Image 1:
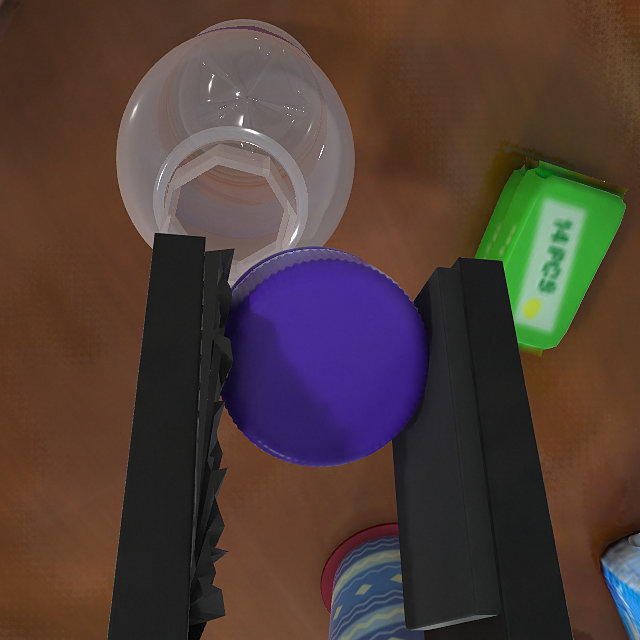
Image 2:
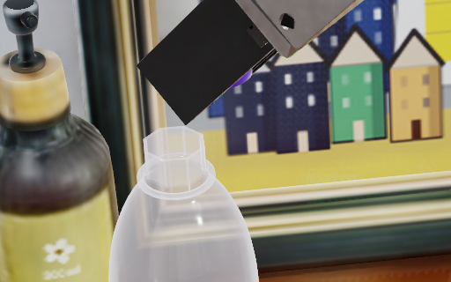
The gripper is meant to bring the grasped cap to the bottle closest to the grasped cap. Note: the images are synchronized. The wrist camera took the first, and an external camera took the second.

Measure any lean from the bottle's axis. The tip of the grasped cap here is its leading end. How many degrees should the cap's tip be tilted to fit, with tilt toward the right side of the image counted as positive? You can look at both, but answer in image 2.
-6°
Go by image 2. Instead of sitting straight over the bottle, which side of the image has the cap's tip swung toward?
Right
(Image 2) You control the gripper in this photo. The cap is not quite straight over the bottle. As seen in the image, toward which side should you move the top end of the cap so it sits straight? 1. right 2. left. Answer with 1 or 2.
1
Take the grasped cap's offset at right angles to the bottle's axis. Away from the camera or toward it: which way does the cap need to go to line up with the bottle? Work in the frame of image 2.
toward
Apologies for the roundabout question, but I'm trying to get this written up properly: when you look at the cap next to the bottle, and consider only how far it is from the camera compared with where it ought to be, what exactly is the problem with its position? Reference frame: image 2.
It's too far from the camera
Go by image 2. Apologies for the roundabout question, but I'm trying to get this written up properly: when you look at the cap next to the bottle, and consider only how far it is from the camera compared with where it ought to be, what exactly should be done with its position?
Move it closer to the camera
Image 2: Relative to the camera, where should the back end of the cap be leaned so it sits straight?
Toward the camera
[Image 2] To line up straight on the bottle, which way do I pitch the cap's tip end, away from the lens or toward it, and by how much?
Away from the lens, 10°
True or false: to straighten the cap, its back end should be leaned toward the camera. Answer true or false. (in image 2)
true
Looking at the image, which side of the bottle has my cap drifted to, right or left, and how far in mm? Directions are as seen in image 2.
Right, 16.6 mm
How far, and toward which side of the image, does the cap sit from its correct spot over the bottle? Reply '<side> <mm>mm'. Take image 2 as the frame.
right 16.6mm
